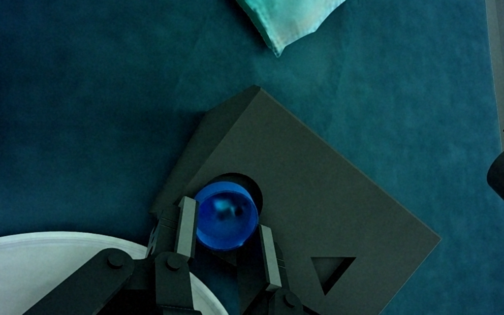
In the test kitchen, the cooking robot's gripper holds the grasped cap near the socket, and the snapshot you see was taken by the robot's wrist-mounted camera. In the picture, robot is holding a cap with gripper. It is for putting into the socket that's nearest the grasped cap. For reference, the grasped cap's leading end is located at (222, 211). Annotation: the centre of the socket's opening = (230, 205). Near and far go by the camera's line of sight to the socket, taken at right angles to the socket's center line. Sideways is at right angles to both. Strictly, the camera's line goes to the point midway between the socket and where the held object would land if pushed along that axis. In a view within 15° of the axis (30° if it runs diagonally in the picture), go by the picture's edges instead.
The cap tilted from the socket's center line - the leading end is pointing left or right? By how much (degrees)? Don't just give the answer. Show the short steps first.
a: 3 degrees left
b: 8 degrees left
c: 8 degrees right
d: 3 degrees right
Leading end at (222, 211)
10 mm back along its center line: (225, 220)
If it were straight, that would be at (226, 220)
The difference has a component of 1.4 px left
At about 2.26 px/mm, that's 1.4 / 2.26 = 0.6 mm
Its tail end leans asin(0.6 / 10) = 3° that way, so its leading end points right
=> d
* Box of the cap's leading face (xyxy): [190, 181, 253, 239]
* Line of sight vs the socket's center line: 27 degrees
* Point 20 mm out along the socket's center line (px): (239, 223)
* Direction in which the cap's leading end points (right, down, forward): [-0.20, -0.29, 0.94]
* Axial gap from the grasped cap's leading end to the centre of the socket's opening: 2.7 mm
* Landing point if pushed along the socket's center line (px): (221, 208)
